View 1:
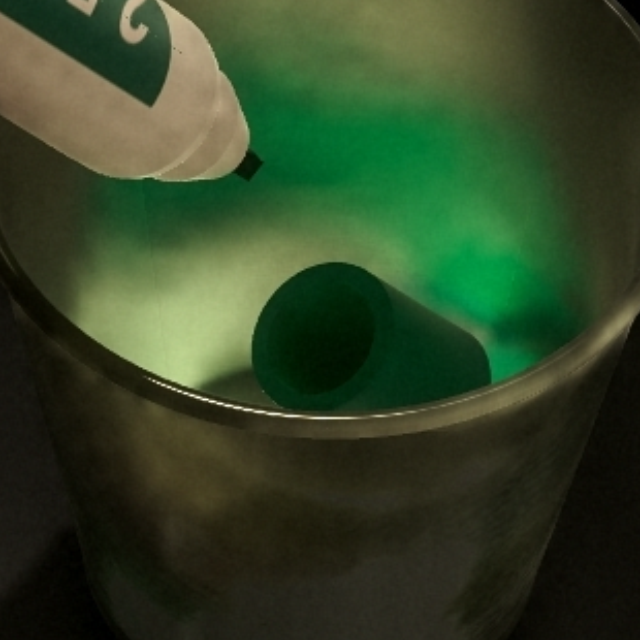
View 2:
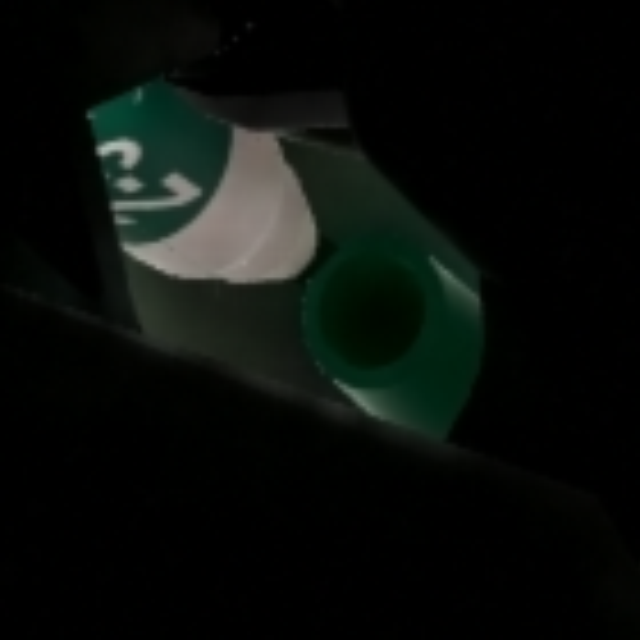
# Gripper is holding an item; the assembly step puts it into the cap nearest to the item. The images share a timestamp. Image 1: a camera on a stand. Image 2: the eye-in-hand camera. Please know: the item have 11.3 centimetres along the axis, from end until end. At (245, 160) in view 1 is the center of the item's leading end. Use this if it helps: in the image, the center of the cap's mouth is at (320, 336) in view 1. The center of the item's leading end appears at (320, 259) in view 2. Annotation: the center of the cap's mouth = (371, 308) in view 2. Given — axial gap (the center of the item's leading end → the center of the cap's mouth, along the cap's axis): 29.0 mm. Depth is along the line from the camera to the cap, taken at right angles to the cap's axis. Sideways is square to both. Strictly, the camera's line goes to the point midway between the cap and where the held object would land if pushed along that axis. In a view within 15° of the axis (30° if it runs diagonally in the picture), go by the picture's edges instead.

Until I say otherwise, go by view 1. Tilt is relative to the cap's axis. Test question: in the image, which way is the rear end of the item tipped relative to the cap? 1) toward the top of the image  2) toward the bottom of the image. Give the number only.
2
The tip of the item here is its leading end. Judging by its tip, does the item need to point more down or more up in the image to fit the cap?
down
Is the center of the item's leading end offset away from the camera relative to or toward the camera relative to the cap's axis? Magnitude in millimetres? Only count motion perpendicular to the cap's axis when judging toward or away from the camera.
toward, 1.0 mm
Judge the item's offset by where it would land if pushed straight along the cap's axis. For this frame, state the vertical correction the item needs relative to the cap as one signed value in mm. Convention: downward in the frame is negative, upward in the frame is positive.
-9.7 mm
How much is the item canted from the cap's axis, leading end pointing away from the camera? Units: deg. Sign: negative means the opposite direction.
3
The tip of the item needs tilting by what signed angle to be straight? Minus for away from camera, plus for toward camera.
+3°
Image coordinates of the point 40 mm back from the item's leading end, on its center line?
(36, 27)
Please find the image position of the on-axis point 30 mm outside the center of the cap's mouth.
(175, 233)
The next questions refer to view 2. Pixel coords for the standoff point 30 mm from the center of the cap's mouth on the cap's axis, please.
(244, 203)
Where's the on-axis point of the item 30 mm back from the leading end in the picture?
(157, 145)
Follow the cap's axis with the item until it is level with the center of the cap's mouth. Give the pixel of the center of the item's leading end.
(441, 360)
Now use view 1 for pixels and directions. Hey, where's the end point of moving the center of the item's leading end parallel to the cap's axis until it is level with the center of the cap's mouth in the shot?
(383, 263)
